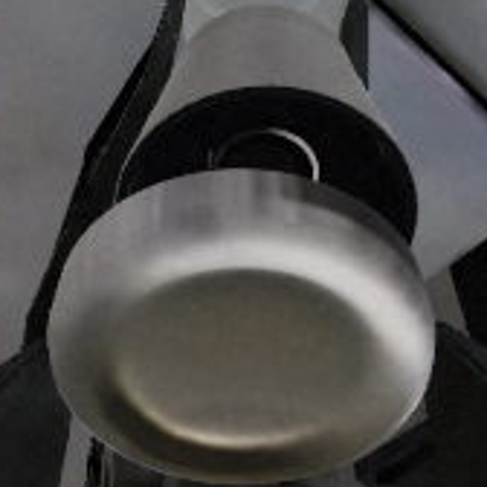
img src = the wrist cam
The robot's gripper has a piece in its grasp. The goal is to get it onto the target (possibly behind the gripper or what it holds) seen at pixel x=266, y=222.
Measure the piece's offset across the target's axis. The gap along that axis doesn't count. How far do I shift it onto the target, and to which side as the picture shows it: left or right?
5 mm to the right
